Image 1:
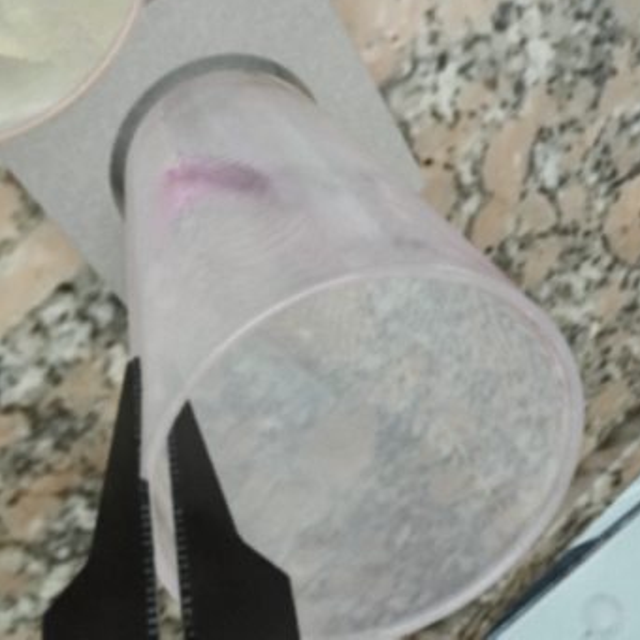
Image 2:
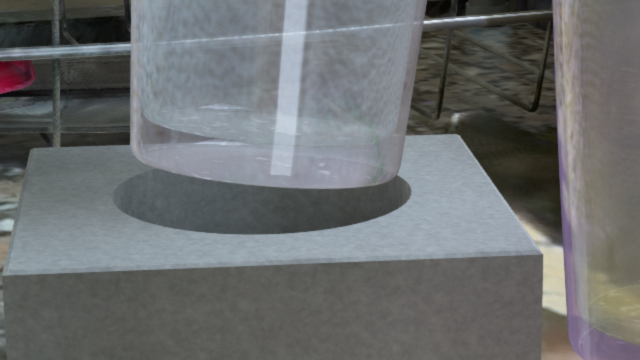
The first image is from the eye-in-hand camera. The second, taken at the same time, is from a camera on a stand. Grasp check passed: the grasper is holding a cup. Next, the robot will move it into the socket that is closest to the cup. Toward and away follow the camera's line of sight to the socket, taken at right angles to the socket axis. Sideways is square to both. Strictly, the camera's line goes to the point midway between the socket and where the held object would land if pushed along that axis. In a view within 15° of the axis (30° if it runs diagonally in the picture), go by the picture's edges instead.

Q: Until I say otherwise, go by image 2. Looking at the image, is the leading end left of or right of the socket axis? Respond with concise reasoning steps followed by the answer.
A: Leading end at [264, 167], socket at [262, 191]
Gap along the axis ≈ 5.3 mm
Pushed straight in, it lands at [265, 192]
Its miss has a component of 2.9 px right
Scale that way ≈ 4.88 px/mm
Offset = 2.9 / 4.88 = 0.6 mm
=> right

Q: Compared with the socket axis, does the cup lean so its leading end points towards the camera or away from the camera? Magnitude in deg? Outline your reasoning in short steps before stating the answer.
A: If it were straight, the cup would be seen about 75° from end-on
It's seen about 82° from end-on
Its tail end leans 82 - 75 = 7° away from the camera, so its leading end points towards the camera
=> towards, 7 degrees
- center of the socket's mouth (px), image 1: [222, 161]
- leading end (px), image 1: [229, 166]
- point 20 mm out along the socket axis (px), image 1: [247, 194]
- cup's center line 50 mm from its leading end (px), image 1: [273, 258]
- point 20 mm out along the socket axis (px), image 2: [260, 96]
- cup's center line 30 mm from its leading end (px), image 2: [276, 20]
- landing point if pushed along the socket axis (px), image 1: [223, 158]
